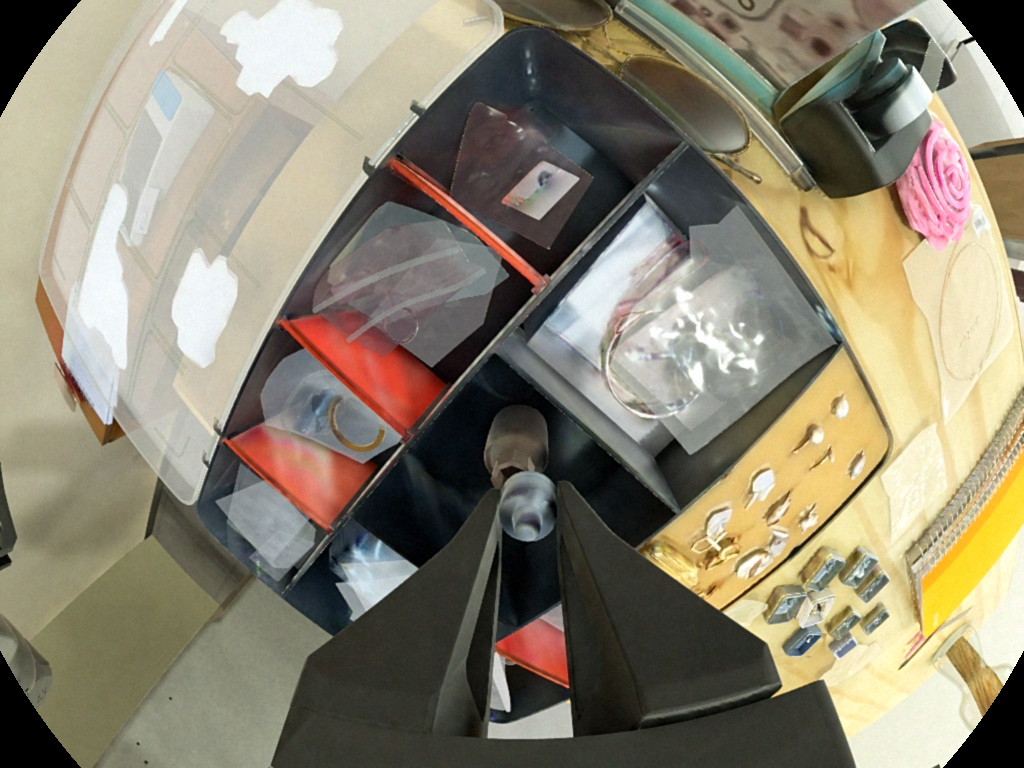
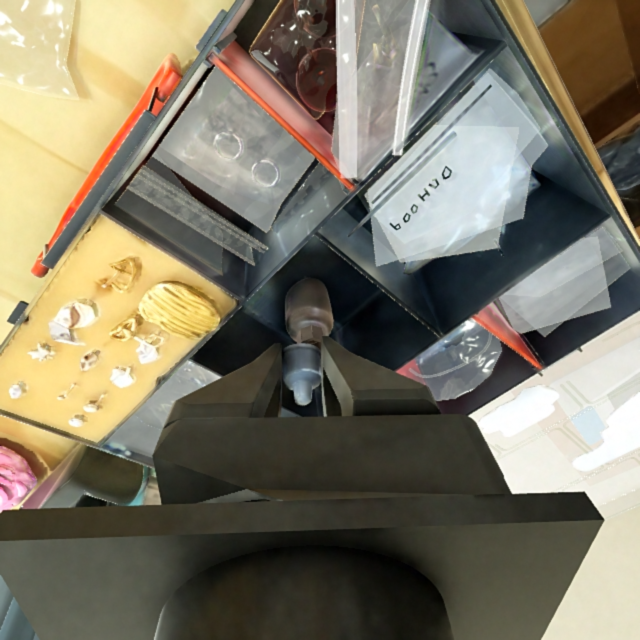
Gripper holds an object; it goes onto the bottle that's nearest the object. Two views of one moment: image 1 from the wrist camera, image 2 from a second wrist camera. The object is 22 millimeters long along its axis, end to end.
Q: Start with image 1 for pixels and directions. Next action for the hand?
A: Swing the object's back end 11° away from the viewer, pivoting on its leading end. Move the object 5.9 mm to the left and 1.9 mm toward the viewer. Then slide it straight on.

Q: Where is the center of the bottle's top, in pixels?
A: (511, 480)

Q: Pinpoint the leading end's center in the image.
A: (529, 498)

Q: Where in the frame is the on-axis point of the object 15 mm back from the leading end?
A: (528, 519)

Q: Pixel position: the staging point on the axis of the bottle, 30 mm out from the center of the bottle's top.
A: (500, 543)

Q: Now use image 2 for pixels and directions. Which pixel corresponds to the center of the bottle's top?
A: (312, 349)

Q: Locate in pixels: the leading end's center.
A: (300, 354)

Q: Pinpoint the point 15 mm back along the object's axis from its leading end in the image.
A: (302, 386)

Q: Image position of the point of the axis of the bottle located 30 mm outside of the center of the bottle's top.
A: (320, 404)

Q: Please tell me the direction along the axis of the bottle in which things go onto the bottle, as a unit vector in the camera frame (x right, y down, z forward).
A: [-0.10, -0.63, 0.77]

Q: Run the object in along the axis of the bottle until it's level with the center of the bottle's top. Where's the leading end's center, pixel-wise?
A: (299, 345)

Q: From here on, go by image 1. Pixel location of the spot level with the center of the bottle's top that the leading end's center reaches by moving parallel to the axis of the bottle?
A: (530, 487)
